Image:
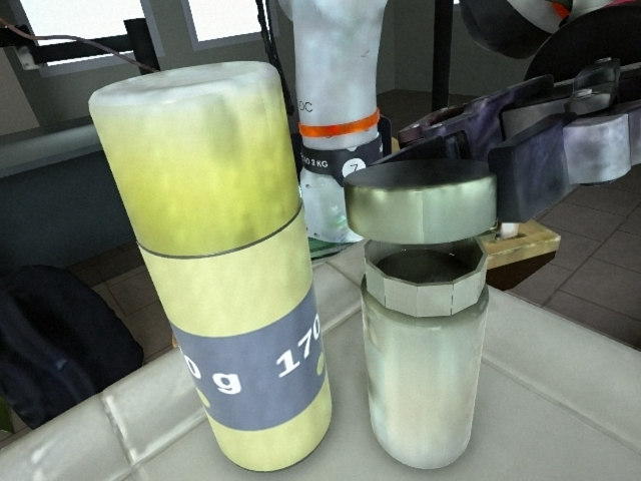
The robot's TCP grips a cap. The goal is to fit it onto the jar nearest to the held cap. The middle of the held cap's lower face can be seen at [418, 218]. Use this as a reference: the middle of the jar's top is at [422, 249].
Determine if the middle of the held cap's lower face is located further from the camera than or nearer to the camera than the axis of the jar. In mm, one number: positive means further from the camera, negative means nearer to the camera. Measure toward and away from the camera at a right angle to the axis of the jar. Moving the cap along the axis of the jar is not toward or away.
-1.8

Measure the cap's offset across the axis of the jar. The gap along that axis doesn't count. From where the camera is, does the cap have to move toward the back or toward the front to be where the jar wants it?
back

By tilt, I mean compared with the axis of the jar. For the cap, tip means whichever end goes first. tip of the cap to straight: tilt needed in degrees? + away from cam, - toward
+11°

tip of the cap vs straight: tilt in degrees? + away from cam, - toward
-11°

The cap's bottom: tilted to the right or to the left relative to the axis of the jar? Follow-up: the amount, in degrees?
3° right

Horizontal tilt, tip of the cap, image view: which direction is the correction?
Left

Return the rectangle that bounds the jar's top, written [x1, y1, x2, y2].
[363, 220, 486, 286]

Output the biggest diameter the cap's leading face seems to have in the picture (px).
150

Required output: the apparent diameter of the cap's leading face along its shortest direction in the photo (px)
46

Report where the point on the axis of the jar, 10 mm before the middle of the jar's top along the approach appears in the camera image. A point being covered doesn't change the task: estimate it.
[423, 221]

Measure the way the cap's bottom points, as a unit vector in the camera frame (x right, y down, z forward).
[0.11, 0.94, 0.34]

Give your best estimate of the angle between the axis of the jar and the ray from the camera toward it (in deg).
57

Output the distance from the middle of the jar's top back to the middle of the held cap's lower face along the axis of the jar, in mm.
12.1

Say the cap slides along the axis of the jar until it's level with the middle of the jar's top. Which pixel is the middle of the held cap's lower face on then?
[418, 252]
